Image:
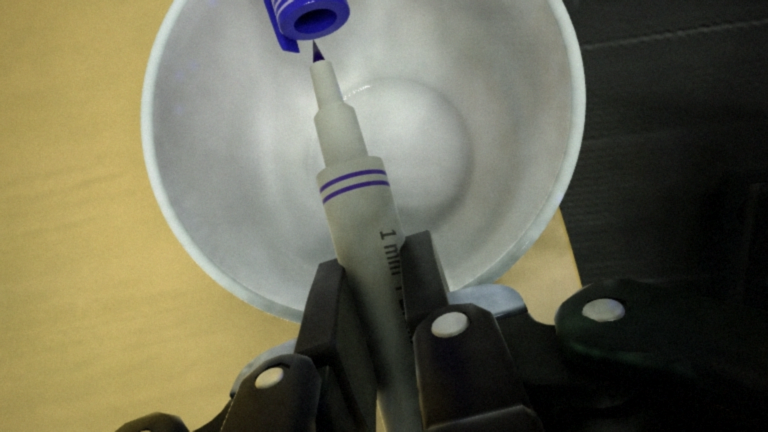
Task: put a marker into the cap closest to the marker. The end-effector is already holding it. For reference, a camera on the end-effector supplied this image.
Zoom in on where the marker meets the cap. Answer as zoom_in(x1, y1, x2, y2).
zoom_in(210, 0, 400, 190)
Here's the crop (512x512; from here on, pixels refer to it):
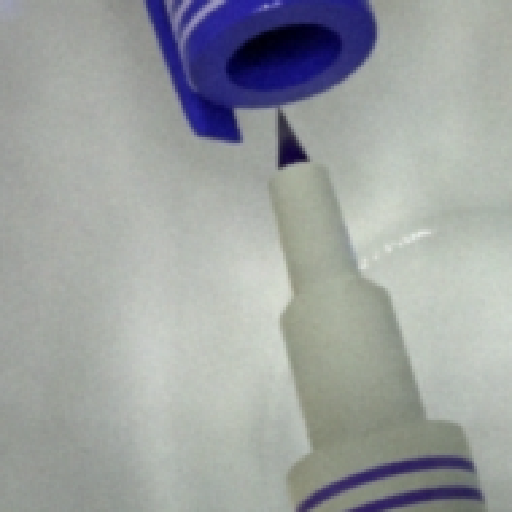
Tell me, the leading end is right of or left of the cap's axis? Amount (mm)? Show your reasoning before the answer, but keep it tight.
Leading end at x=276, y=101, cap at x=284, y=58
Gap along the axis ≈ 4.7 mm
Pushed straight in, it lands at x=261, y=54
Its miss has a component of 20.5 px left
Scale that way ≈ 10.92 px/mm
Offset = 20.5 / 10.92 = 1.9 mm
Answer: left, 1.9 mm
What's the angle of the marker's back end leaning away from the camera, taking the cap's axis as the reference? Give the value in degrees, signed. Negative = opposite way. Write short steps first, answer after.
Leading end at x=276, y=101
30 mm back along its center line: x=361, y=404
If it were straight, that would be at x=371, y=413
The difference has a component of 8.7 px toward the camera
At about 2.73 px/mm, that's 8.7 / 2.73 = 3.2 mm
Its back end leans asin(3.2 / 30) = 6° that way, so its leading end points away from the camera
Answer: -6
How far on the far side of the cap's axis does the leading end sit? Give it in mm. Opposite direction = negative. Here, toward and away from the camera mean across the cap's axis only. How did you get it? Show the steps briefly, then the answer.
Leading end at x=276, y=101, cap at x=284, y=58
Gap along the axis ≈ 4.7 mm
Pushed straight in, it lands at x=261, y=54
Its miss has a component of 10.5 px toward the camera
Scale that way ≈ 5.59 px/mm
Offset = 10.5 / 5.59 = 1.9 mm
Answer: -1.9
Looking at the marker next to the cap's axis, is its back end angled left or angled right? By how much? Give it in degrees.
left, 1°
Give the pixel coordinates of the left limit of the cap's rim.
x=227, y=75
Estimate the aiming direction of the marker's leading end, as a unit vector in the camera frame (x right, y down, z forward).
[-0.27, -0.94, 0.20]
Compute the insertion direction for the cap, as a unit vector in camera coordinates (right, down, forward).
[-0.29, -0.95, 0.09]
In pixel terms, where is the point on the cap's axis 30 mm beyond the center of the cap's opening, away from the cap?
x=378, y=362
